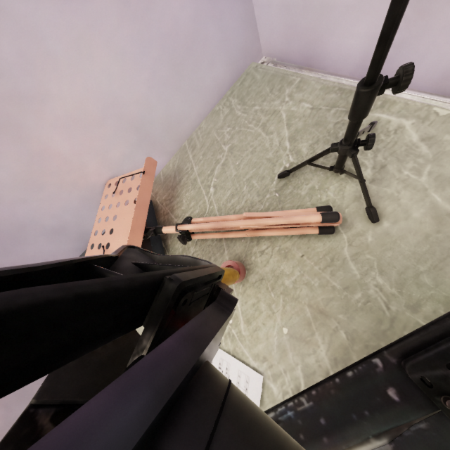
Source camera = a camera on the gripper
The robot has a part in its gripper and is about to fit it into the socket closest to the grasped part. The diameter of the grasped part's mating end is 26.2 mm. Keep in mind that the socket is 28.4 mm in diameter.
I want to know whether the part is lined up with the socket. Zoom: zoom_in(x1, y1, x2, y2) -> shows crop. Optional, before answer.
zoom_in(180, 220, 280, 320)
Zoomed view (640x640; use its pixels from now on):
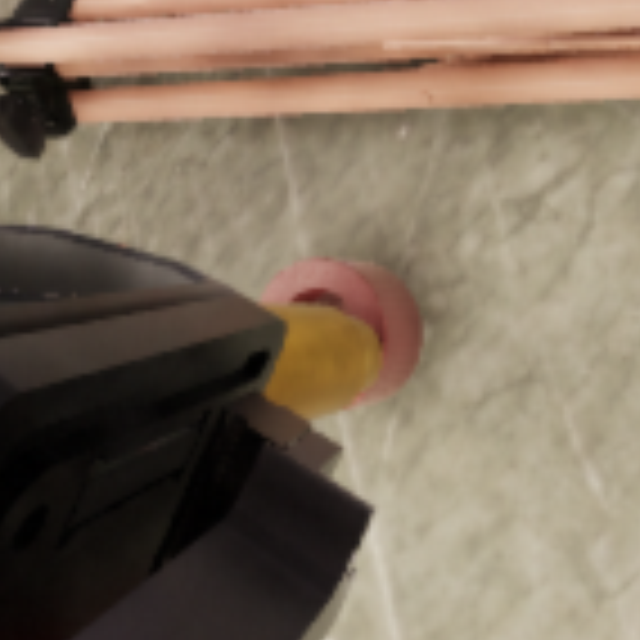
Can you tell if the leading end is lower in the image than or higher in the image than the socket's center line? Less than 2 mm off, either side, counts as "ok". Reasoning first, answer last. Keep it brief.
Leading end at [348, 355], socket at [316, 334]
Gap along the axis ≈ 0.7 mm
Pushed straight in, it lands at [349, 355]
Its miss has a component of 24.4 px down in the image
Scale that way ≈ 3.33 px/mm
Offset = 24.4 / 3.33 = 7.3 mm
=> Lower
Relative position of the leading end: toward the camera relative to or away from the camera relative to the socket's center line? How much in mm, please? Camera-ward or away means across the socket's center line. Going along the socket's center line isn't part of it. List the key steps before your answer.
Leading end at [348, 355], socket at [316, 334]
Gap along the axis ≈ 0.7 mm
Pushed straight in, it lands at [349, 355]
Its miss has a component of 30.5 px toward the camera
Scale that way ≈ 2.85 px/mm
Offset = 30.5 / 2.85 = 10.7 mm
=> 10.7 mm toward
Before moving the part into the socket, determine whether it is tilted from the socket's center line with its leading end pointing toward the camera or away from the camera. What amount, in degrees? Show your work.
Leading end at [348, 355]
30 mm back along its center line: [305, 361]
If it were straight, that would be at [306, 360]
The difference has a component of 0.8 px away from the camera
At about 3.13 px/mm, that's 0.8 / 3.13 = 0.3 mm
Its rear end leans asin(0.3 / 30) = 1° that way, so its leading end points toward the camera
=> 1 degree toward
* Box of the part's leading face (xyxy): [315, 316, 383, 395]
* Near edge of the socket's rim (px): [357, 329]
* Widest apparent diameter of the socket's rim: 93 px
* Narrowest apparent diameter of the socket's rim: 79 px
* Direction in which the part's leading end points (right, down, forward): [0.47, 0.25, 0.85]
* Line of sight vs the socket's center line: 26 degrees
